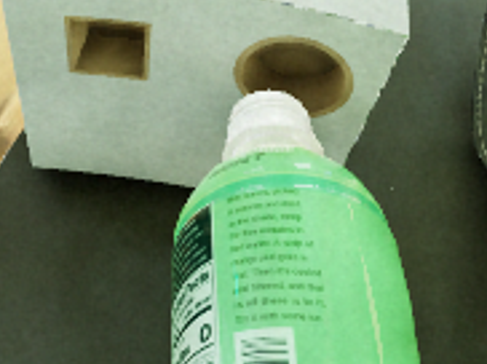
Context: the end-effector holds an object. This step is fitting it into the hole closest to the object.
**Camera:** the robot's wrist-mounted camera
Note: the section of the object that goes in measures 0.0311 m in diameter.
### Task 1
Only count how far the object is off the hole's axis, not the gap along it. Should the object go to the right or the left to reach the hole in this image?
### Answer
The right
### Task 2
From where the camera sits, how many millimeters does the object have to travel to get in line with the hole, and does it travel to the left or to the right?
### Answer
6.8 mm, to the right
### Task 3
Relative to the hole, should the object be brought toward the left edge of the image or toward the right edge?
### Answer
It should be brought toward the right edge.
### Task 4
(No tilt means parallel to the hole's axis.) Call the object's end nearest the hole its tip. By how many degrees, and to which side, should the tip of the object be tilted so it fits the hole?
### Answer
9° to the right
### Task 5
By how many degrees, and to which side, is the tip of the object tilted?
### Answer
9° to the left
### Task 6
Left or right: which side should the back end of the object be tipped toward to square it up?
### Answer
Left
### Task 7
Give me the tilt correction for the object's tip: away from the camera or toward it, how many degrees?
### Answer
Toward the camera, 6°
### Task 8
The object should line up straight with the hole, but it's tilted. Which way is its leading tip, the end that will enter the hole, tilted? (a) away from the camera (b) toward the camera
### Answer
a
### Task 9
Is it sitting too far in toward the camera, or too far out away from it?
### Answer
Too far out away from it
